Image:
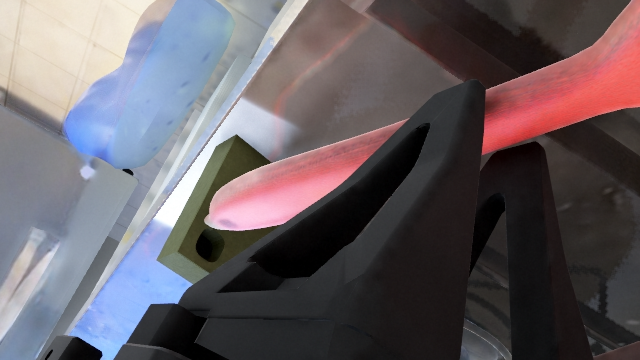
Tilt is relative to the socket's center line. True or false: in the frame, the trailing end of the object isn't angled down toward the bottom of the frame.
False
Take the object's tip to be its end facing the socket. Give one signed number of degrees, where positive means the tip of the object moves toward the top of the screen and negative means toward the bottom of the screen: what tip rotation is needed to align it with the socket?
-2
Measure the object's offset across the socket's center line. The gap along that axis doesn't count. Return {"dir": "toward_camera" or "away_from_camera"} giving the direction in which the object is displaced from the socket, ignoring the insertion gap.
{"dir": "toward_camera"}
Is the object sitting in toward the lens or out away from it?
in
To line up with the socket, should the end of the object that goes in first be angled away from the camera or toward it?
toward
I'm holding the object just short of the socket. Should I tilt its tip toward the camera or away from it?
Toward the camera.
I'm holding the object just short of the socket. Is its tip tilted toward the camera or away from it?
Away from the camera.
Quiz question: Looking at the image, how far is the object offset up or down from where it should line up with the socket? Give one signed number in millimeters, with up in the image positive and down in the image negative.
+10 mm
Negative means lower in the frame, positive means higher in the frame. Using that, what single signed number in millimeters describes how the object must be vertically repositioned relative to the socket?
-10 mm
